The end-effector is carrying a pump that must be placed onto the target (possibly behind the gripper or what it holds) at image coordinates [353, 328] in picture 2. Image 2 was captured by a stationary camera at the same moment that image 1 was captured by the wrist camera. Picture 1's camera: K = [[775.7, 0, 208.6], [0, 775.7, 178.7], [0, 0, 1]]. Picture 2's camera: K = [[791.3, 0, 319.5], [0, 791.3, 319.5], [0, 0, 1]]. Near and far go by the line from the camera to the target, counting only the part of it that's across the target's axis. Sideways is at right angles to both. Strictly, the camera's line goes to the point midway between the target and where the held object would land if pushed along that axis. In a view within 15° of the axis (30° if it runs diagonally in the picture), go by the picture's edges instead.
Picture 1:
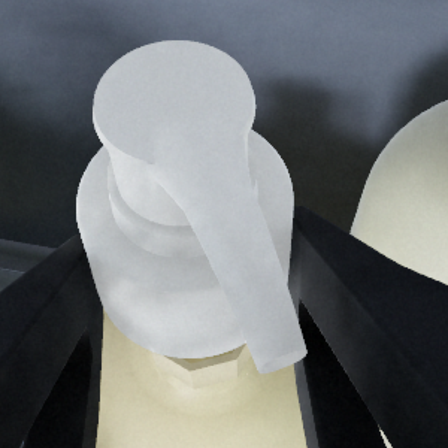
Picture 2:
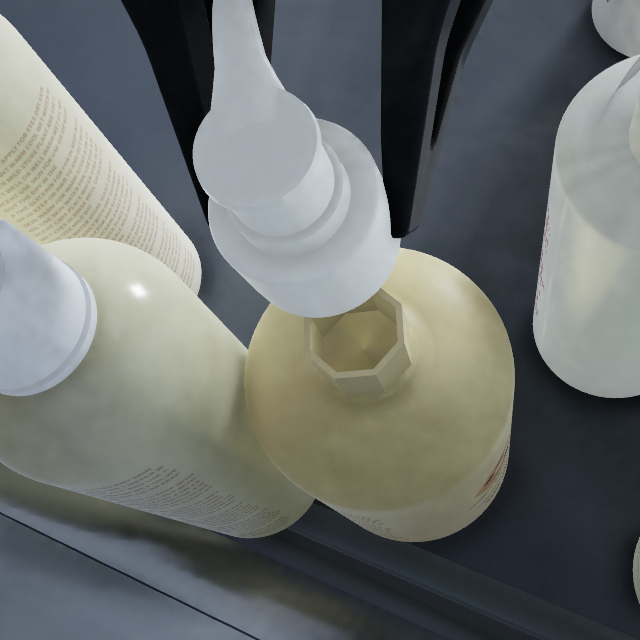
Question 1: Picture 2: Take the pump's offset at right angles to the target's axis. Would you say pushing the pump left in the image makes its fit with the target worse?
No
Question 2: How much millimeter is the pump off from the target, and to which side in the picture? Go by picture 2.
1.9 mm to the right
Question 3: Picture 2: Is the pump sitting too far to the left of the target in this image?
No
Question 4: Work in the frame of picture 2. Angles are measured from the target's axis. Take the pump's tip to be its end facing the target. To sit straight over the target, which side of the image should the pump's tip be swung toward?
Left
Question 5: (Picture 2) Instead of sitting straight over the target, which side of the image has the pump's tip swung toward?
Right
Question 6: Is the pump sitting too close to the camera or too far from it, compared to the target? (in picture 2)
Too far
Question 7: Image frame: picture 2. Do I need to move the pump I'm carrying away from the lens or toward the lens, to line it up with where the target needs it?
I need to move it toward the lens.
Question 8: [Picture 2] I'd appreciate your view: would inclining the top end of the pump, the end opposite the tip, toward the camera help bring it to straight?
No
